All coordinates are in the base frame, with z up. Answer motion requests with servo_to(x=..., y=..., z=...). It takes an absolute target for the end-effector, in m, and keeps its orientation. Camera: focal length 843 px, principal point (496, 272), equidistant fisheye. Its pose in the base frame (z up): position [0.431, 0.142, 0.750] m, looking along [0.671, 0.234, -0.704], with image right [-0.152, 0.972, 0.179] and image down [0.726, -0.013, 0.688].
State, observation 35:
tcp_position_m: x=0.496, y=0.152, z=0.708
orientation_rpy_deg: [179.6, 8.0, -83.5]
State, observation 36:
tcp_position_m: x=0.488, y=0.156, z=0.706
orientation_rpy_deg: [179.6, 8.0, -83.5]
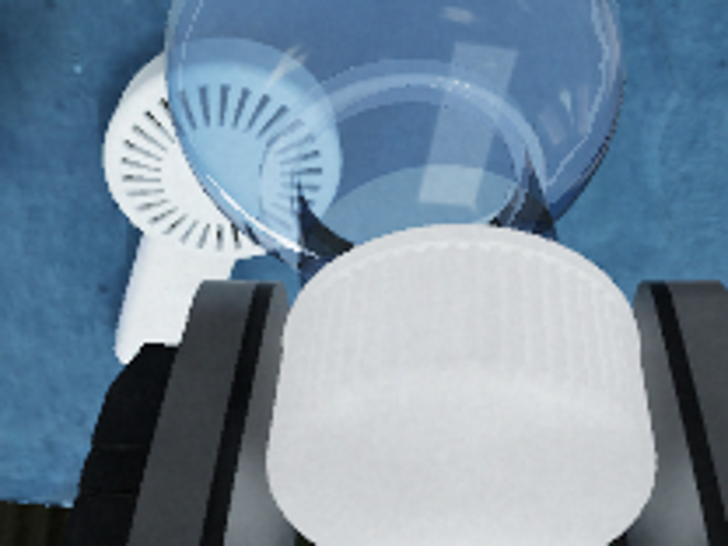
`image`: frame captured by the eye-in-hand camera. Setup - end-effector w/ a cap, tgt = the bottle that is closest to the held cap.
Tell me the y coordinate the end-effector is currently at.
0.156 m
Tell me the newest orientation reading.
[179.6, 8.0, -83.5]
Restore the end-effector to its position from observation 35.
servo_to(x=0.496, y=0.152, z=0.708)
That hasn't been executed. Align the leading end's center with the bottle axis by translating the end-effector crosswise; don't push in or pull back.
servo_to(x=0.488, y=0.153, z=0.706)
